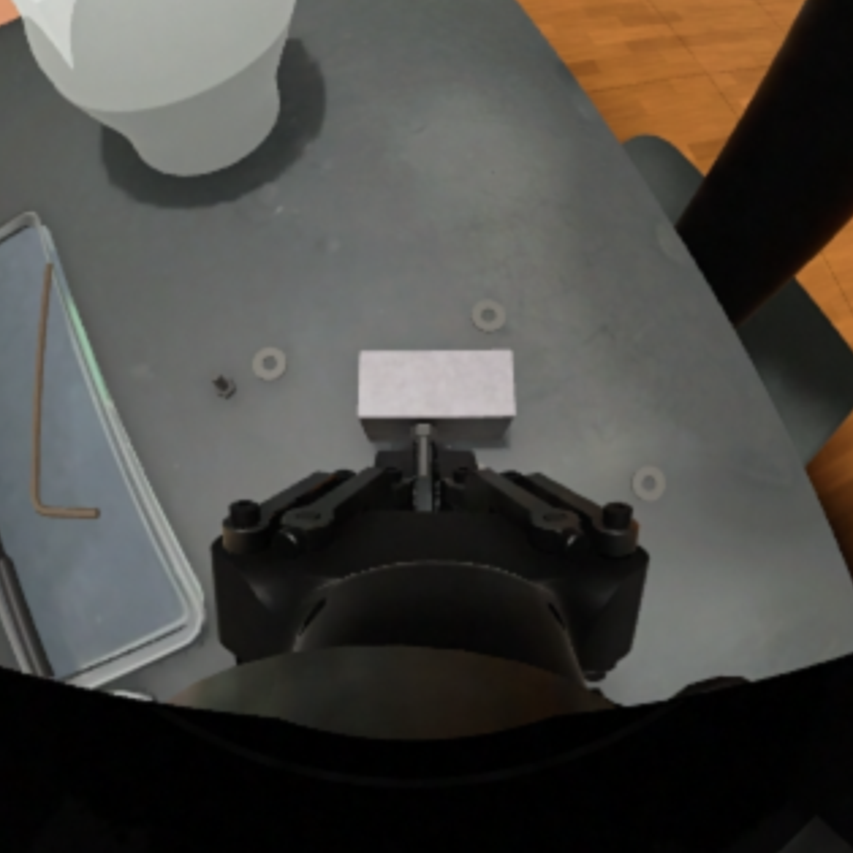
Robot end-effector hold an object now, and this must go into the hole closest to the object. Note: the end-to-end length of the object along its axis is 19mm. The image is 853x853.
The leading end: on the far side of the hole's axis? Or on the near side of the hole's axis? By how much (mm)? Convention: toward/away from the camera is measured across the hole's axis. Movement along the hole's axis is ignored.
Unclear from this view: somewhere between 17.0 mm to the near side and 2.0 mm to the far side. A closer look or another angle would help.

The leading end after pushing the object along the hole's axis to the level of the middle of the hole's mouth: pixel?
[423, 424]

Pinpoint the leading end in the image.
[423, 427]

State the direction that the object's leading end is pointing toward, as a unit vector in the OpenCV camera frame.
[0.02, -0.90, 0.44]

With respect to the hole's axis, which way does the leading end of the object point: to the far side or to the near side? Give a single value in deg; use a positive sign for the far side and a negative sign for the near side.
0.1

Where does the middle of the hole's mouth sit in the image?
[423, 426]
